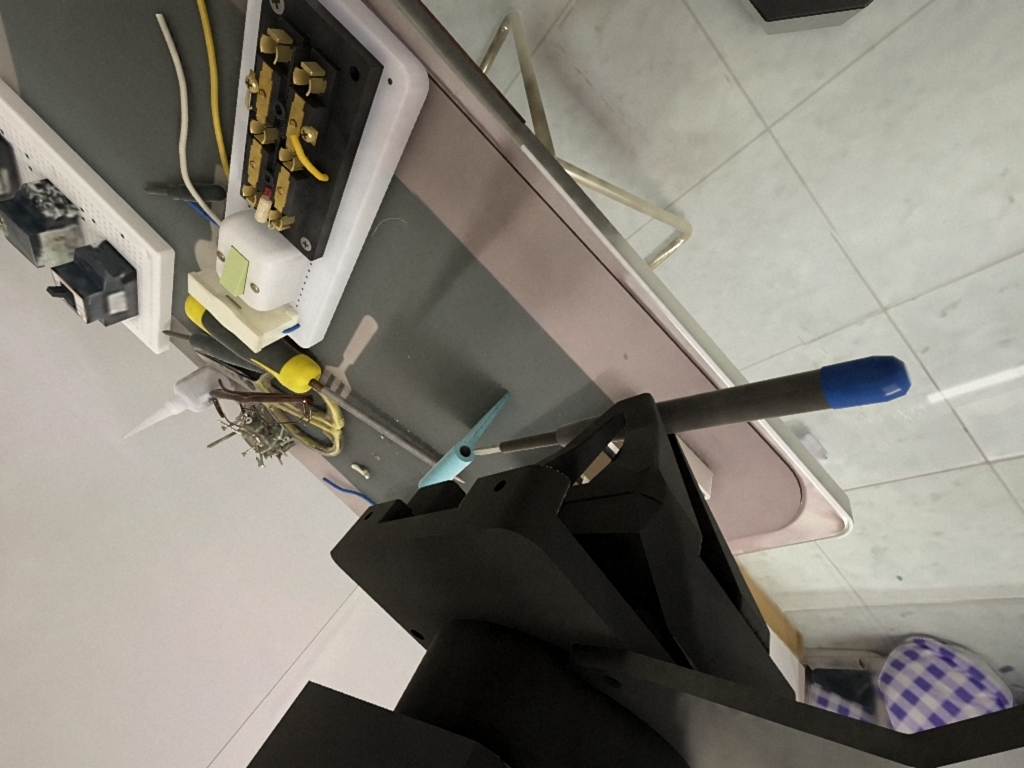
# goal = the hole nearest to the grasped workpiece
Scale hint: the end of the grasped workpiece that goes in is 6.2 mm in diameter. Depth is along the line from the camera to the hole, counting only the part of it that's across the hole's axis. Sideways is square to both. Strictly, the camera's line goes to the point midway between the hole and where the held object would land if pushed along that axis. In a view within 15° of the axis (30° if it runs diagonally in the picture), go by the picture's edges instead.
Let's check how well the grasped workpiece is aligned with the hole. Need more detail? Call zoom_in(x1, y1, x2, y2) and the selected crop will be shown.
zoom_in(430, 380, 530, 480)
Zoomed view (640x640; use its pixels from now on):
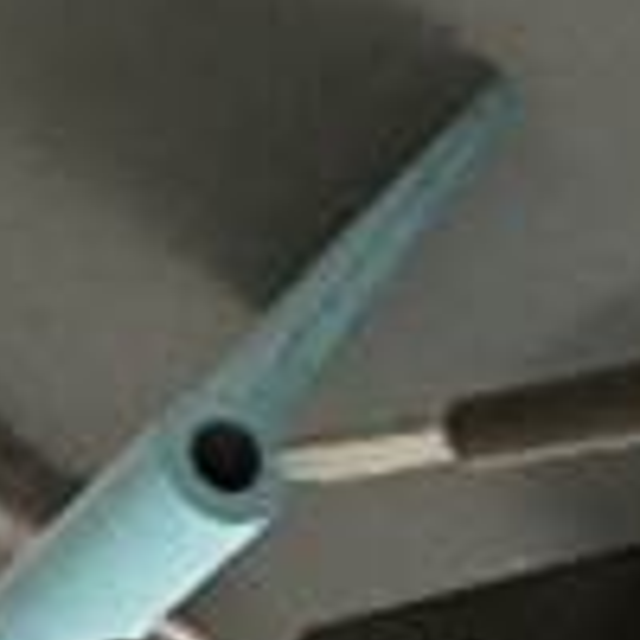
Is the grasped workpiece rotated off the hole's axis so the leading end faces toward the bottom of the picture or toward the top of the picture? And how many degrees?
17.2° up
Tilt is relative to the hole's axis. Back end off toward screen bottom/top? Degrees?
Toward screen bottom, 17.2°
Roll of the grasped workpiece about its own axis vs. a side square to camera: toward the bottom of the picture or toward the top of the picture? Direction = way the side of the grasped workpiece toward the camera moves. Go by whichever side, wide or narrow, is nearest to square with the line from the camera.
down
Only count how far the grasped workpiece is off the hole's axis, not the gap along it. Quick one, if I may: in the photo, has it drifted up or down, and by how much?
Down, 4 mm
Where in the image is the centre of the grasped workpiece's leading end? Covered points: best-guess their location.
[278, 464]
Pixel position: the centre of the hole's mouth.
[226, 456]
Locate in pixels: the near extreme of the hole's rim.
[202, 478]
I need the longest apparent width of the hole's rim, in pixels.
77
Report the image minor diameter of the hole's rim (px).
63
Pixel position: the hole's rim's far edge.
[249, 435]
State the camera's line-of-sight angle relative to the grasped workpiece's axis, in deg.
33.8
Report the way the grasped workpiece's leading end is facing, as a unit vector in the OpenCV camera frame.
[-0.62, 0.22, 0.75]
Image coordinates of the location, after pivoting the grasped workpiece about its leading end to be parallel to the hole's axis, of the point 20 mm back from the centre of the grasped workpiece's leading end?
[383, 369]
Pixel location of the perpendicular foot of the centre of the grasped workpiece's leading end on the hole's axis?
[242, 441]
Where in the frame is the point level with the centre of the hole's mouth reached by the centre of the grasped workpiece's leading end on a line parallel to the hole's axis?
[262, 479]
